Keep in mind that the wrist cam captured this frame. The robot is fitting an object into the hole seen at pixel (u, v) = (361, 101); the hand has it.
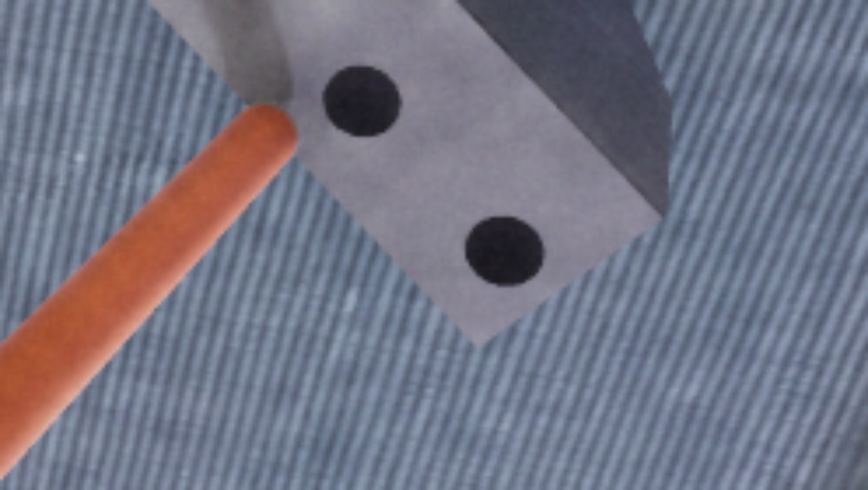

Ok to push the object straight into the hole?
Not yet. Swing the object's back end 6 degrees right and 2 degrees farther from the camera, pivoting on its leading end. Move the object 8.8 mm right and 7.8 mm closer to the camera. Then guide it straight in.
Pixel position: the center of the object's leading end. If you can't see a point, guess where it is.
[268, 131]
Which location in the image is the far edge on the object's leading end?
[255, 159]
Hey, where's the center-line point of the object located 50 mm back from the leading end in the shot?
[144, 261]
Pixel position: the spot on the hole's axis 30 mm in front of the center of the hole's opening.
[322, 192]
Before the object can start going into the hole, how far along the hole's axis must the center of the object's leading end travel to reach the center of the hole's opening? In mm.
3.2 mm
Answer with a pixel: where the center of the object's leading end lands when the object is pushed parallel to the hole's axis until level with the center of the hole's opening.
[273, 123]
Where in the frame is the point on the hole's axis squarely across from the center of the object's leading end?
[357, 110]
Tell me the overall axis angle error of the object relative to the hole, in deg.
6 degrees
